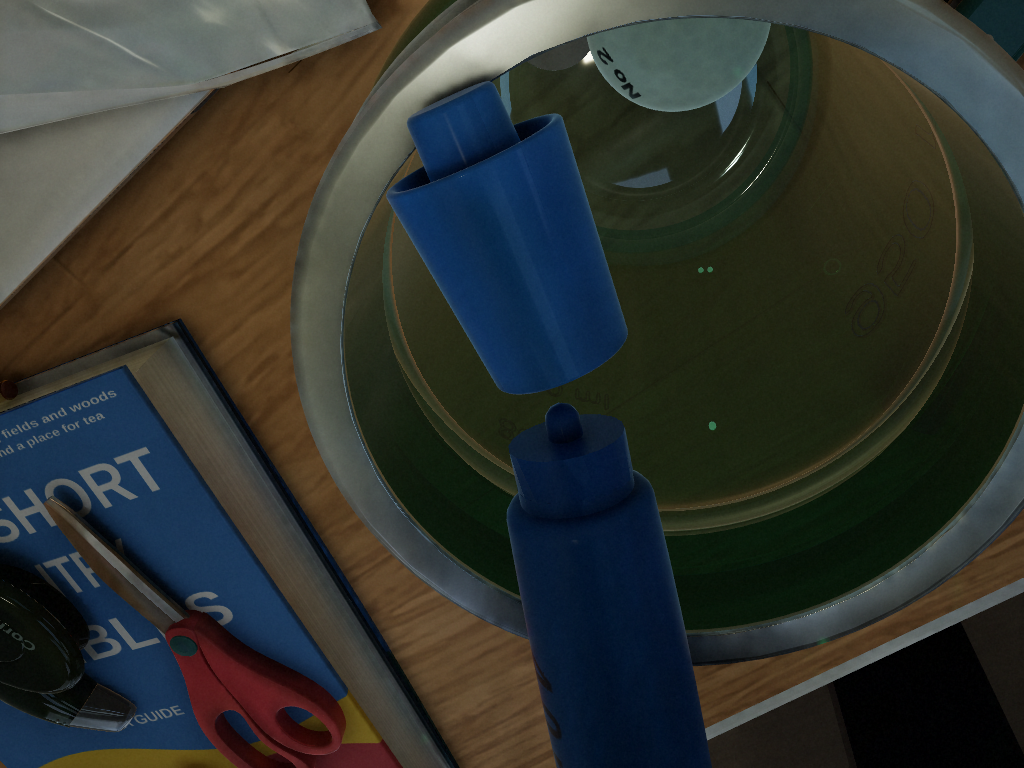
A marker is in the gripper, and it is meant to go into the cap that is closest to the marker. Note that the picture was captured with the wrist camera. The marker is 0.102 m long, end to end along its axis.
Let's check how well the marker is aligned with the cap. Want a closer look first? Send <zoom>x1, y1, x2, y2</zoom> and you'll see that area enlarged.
<zoom>330, 220, 830, 720</zoom>
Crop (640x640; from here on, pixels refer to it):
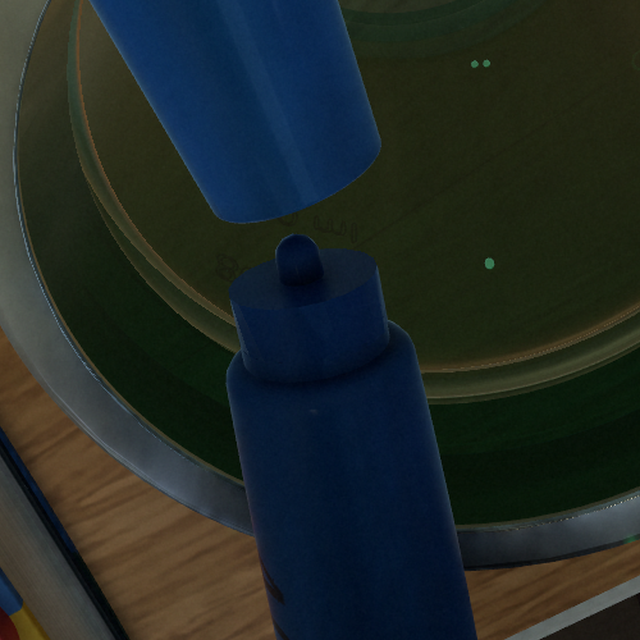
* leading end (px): [293, 235]
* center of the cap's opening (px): [297, 176]
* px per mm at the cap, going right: 12.7
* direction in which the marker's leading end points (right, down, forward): [-0.21, -0.93, -0.29]
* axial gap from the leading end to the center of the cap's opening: 4.6 mm
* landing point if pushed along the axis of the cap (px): [271, 186]
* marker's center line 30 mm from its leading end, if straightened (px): [420, 516]
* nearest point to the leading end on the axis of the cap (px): [318, 225]

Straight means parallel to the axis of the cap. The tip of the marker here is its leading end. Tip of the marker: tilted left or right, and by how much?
Right by 12°

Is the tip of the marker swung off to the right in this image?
Yes.

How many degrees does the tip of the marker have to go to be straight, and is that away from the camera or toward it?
4°, toward the camera

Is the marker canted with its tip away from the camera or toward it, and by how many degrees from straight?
Tip away from the camera, 4°
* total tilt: 12 deg
